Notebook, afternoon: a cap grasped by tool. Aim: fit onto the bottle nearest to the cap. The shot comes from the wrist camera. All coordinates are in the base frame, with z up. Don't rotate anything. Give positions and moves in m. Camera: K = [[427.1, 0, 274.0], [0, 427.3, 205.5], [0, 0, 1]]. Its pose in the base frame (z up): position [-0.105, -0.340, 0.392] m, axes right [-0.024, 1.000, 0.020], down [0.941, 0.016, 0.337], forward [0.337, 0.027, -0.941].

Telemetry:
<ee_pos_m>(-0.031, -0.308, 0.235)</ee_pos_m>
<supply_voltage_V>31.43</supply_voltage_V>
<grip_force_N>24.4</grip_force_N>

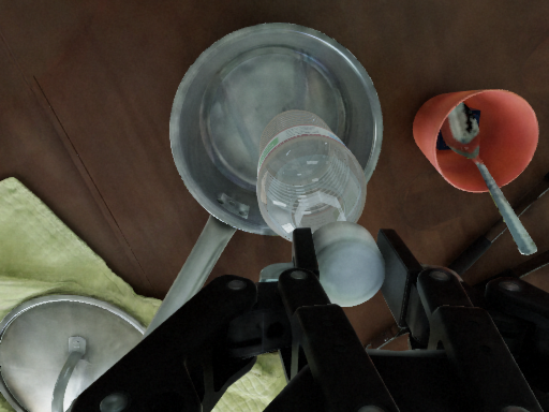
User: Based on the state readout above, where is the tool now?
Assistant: (-0.031, -0.308, 0.235)
